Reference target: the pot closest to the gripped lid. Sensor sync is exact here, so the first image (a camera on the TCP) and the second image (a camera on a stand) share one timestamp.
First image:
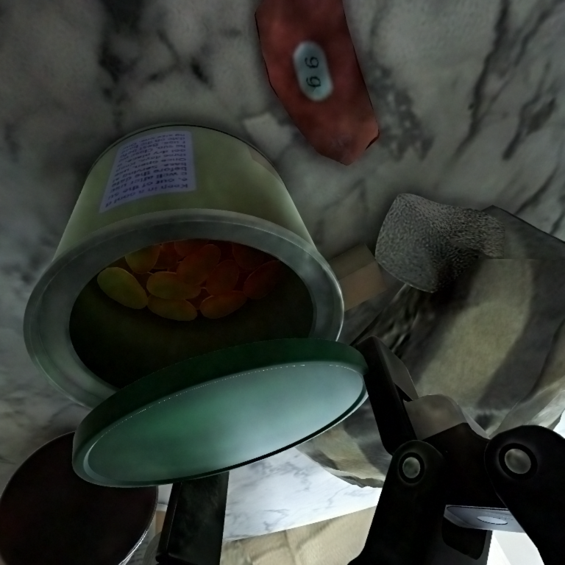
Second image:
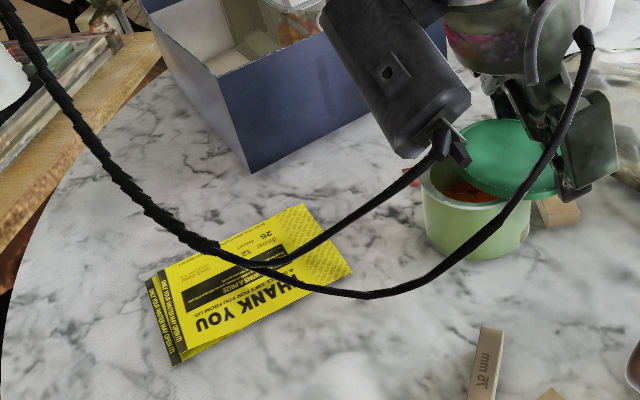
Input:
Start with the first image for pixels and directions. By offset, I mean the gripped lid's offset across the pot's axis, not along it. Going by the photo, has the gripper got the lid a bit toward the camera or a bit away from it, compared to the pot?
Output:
A bit away from the camera, 24.6 mm.
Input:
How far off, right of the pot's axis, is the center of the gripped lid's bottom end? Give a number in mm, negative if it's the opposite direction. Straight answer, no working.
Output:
7.1
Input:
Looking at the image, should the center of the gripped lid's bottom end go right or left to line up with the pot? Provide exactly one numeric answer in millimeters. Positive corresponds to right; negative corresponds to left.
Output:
-7.1
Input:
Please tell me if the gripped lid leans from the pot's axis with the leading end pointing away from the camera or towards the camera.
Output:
towards
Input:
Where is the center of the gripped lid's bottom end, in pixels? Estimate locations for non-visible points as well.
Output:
[235, 415]
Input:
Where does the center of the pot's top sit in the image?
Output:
[203, 346]
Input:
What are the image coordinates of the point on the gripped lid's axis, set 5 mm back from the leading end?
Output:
[239, 430]
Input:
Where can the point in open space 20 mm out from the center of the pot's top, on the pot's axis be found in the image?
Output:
[208, 409]
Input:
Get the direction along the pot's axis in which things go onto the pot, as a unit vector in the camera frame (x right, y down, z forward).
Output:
[-0.23, -0.65, 0.73]
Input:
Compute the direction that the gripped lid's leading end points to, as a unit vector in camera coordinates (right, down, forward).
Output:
[-0.29, -0.75, 0.59]
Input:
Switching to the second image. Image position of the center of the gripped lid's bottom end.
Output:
[510, 159]
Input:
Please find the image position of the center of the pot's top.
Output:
[475, 168]
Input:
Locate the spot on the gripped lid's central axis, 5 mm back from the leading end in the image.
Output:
[512, 154]
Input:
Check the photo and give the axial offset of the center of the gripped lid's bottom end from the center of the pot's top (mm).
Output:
9.5
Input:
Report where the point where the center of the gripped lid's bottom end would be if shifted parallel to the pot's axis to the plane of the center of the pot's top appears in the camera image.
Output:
[510, 169]
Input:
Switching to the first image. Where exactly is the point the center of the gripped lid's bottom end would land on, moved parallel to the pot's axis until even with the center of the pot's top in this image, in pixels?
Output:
[231, 389]
